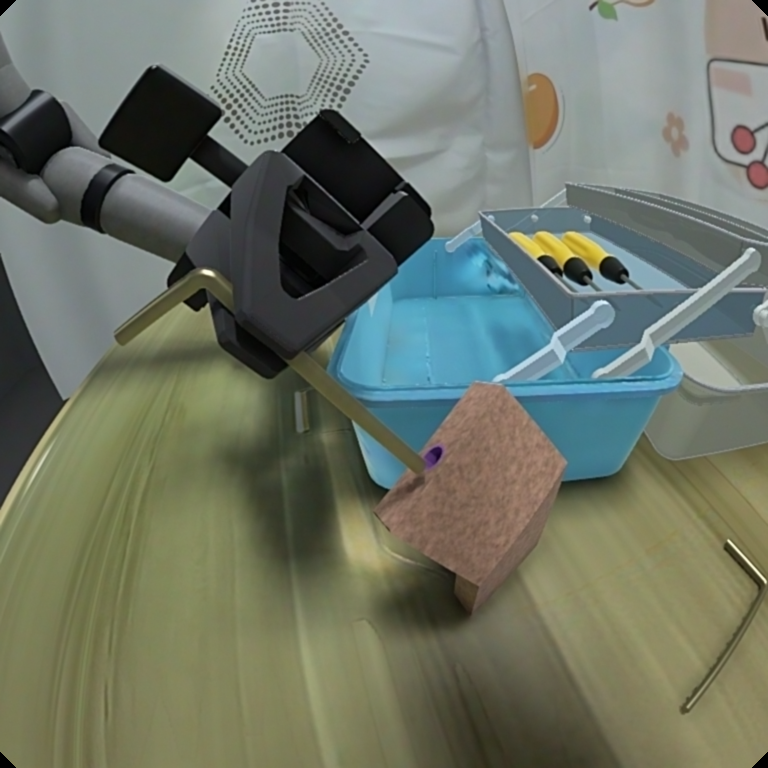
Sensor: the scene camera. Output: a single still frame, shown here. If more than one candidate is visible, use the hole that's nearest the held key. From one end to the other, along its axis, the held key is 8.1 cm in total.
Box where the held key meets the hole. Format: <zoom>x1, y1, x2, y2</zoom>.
<zoom>320, 370, 480, 530</zoom>
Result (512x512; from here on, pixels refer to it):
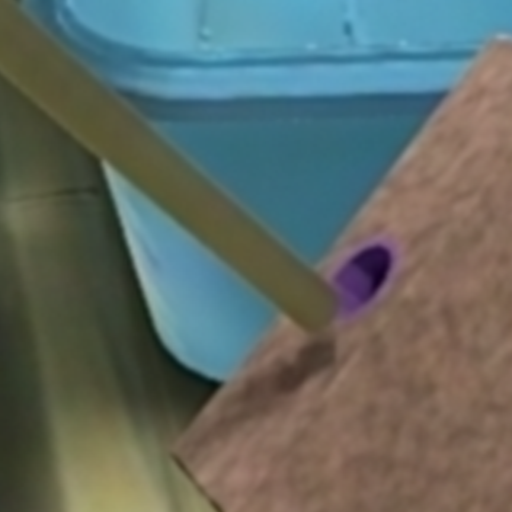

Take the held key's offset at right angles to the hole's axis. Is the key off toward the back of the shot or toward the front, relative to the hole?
Toward the front

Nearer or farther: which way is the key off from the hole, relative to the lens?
Nearer

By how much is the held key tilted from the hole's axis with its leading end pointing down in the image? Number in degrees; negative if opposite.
0

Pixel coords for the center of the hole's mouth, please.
(359, 278)

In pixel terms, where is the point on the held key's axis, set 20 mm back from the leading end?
(149, 165)

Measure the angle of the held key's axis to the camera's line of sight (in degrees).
58

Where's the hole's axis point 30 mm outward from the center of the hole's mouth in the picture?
(108, 60)

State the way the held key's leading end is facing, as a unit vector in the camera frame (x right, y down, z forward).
[0.69, 0.64, 0.33]

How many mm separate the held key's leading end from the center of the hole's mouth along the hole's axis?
3.6 mm

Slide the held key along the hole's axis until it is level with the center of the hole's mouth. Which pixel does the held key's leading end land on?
(350, 334)
